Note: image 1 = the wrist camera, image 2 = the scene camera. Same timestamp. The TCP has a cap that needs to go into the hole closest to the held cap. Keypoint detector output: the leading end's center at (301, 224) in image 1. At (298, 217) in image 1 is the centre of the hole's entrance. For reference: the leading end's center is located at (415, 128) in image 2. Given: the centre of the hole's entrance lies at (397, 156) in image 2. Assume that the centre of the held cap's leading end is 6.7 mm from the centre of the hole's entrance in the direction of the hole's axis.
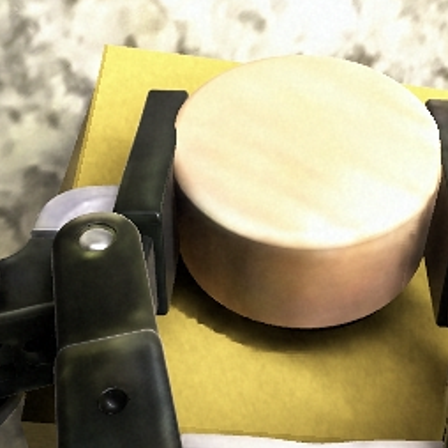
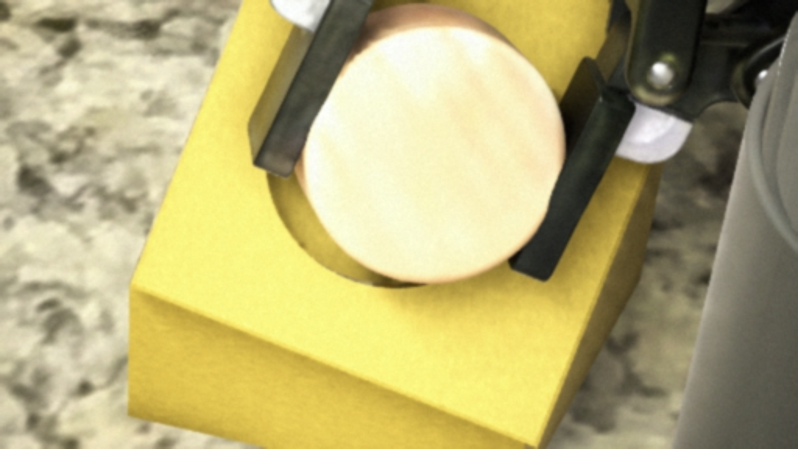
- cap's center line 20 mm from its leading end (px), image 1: (305, 147)
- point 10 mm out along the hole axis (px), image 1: (308, 189)
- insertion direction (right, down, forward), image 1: [-0.17, 0.59, 0.79]
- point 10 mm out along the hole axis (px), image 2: (401, 158)
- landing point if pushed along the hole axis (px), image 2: (412, 128)
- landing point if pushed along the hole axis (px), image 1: (294, 242)
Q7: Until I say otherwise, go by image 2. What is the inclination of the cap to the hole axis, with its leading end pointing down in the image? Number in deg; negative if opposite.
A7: -12
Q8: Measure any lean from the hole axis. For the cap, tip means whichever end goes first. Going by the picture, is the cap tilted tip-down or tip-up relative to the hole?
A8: tip-up
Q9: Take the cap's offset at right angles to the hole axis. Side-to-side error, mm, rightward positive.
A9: 3 mm
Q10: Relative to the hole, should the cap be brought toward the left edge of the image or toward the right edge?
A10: It should be brought toward the left edge.
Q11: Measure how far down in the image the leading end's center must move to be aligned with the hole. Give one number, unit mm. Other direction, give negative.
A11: 5
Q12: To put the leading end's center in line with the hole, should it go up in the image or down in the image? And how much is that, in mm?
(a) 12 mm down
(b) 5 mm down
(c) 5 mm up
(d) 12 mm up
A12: b
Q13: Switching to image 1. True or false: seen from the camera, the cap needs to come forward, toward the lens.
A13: False
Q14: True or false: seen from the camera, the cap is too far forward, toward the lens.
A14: True
